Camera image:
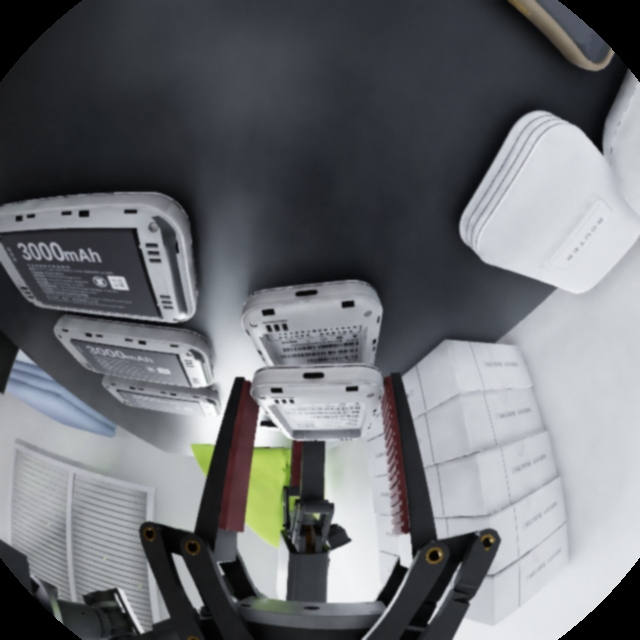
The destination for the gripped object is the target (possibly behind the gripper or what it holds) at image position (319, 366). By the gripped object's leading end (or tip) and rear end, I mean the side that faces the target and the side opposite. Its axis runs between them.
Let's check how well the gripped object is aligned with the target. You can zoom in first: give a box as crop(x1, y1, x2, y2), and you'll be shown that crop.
crop(180, 260, 400, 480)
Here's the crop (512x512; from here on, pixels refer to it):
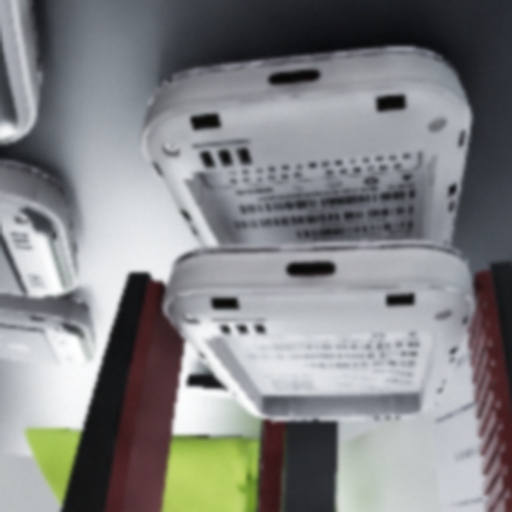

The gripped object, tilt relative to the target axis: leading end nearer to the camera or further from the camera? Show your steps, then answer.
If it were straight, the gripped object would be seen about 72° from end-on
It's seen about 70° from end-on
Its rear end leans 72 - 70 = 2° nearer to the camera, so its leading end points further from the camera
Answer: further

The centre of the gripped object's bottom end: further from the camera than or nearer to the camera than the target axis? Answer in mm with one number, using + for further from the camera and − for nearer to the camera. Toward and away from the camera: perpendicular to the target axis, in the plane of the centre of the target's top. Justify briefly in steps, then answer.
Leading end at (331, 330), target at (325, 246)
Gap along the axis ≈ 13.6 mm
Pushed straight on, it lands at (328, 283)
Its miss has a component of 36.4 px further from the camera
Scale that way ≈ 1.55 px/mm
Offset = 36.4 / 1.55 = 23.5 mm
Answer: +23.5

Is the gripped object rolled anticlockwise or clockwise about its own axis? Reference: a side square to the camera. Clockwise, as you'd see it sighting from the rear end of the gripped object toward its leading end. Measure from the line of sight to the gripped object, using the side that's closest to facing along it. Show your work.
Across its leading end, its midline runs from (221, 331) to (444, 326)
Square to the camera, that would run from (219, 328) to (443, 328)
So it's rolled about 4° anticlockwise
Answer: anticlockwise

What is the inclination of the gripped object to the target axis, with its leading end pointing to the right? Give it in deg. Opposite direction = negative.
+3

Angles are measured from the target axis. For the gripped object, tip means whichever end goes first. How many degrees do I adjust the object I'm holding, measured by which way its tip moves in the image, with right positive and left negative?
-3°
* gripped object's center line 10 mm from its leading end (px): (331, 366)
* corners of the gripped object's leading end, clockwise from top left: (163, 239), (467, 229), (430, 379), (255, 382)
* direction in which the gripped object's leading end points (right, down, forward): [0.00, -0.80, 0.60]
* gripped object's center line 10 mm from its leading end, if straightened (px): (334, 367)
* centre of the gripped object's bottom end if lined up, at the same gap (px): (328, 300)
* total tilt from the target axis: 4 deg
